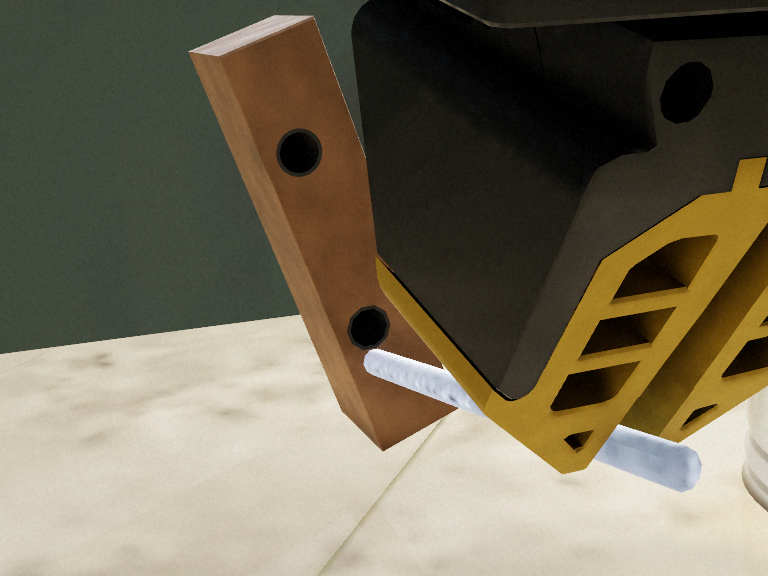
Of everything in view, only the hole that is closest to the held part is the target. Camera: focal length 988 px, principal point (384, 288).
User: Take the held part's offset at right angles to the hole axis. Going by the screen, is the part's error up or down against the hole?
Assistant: The error is down on the screen.
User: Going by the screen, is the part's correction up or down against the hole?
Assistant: The correction is up on the screen.
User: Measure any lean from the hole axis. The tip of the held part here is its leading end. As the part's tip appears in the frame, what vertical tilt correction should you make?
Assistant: Tip tilted up
